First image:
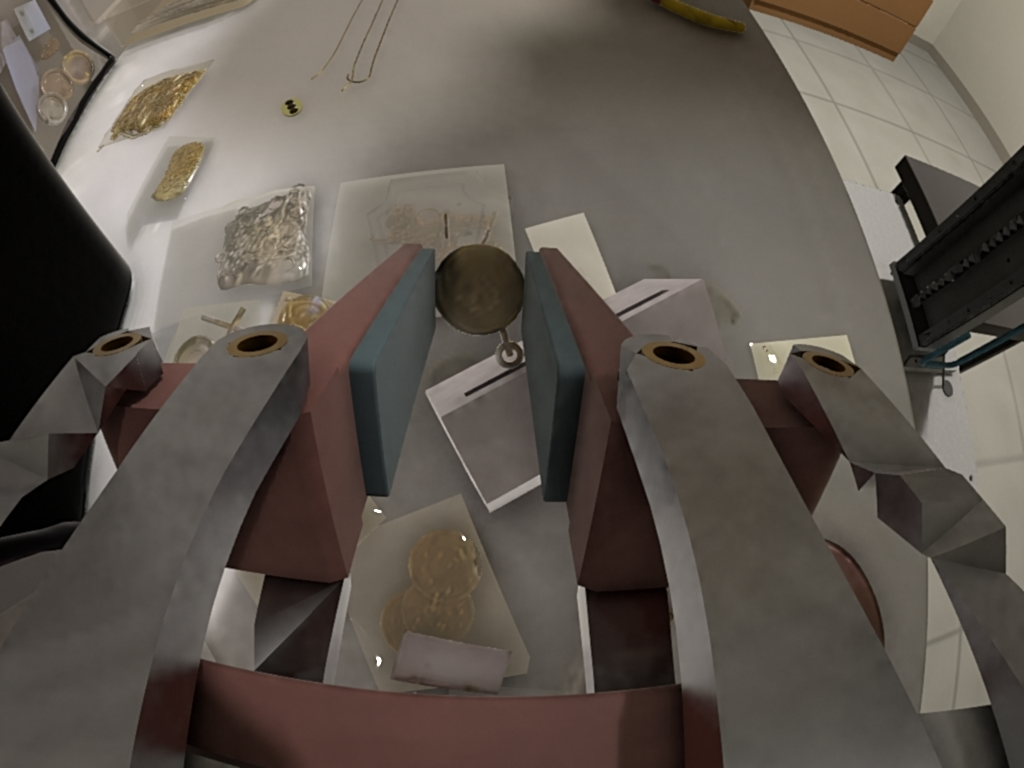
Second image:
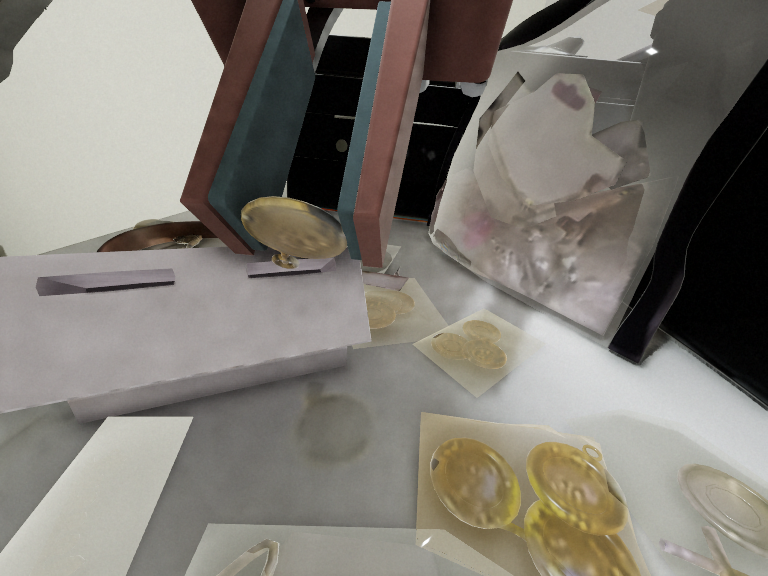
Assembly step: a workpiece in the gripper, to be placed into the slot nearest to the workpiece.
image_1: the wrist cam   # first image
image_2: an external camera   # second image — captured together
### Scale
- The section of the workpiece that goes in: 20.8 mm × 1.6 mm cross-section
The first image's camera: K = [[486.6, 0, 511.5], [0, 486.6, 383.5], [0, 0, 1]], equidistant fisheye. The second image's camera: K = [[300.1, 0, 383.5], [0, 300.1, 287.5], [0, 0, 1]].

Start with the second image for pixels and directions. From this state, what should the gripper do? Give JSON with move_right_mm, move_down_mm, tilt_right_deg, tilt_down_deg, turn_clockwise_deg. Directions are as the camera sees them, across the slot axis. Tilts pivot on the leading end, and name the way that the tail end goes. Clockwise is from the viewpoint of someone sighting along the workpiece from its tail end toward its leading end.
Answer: {"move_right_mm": 2.5, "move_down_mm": 0.0, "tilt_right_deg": -1, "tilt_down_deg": 9, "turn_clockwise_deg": -20}
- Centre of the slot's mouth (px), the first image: [506, 373]
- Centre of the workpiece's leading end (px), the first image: [515, 367]
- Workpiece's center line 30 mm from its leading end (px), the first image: [461, 254]
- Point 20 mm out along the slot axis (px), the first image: [471, 297]
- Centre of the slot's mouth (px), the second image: [293, 267]
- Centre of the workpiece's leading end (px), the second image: [284, 266]
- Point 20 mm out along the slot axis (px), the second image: [305, 250]
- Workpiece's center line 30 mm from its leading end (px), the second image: [304, 210]
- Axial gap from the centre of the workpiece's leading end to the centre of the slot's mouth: 0.0005 m
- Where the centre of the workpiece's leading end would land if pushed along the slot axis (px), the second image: [284, 266]
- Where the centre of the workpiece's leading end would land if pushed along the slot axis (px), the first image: [515, 368]
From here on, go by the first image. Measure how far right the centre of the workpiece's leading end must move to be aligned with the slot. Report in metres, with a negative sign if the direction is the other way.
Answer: -0.0025
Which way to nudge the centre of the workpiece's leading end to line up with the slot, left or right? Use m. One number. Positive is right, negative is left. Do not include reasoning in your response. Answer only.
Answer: -0.0025
